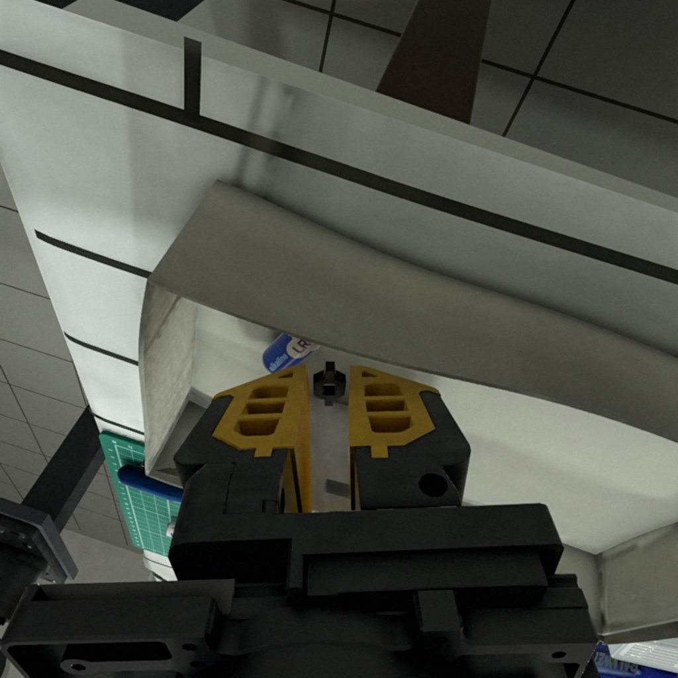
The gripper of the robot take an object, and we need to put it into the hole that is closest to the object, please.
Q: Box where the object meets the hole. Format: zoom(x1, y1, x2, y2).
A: zoom(210, 290, 450, 530)
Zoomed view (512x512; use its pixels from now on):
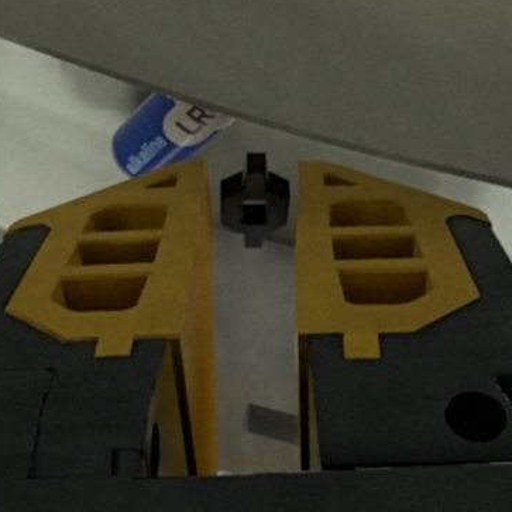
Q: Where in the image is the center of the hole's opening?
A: (277, 425)
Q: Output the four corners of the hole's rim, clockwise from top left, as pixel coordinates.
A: (248, 402), (314, 420), (307, 448), (240, 430)
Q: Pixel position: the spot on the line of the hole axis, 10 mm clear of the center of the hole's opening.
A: (280, 399)
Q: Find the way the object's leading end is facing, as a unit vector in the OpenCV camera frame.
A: [-0.04, 0.59, 0.81]
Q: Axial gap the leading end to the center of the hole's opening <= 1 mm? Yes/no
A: no
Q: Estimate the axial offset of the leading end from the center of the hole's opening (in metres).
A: 0.030 m
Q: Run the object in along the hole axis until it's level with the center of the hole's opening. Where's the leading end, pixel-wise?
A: (247, 326)
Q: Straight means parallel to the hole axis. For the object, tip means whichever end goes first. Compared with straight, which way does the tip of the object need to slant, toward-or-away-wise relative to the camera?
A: Toward the camera
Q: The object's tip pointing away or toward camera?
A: away
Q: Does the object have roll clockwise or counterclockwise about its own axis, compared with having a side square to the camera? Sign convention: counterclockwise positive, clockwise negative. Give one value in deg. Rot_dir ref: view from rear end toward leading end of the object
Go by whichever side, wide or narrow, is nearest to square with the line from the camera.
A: 3
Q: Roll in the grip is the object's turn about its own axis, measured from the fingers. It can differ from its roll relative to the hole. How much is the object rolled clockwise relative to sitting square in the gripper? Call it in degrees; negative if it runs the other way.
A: 0
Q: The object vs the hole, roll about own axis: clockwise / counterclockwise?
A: counterclockwise
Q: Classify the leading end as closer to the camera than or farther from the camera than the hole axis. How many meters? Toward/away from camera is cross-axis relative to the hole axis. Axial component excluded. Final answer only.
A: farther, 0.019 m
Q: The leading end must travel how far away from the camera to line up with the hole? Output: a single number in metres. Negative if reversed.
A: -0.019
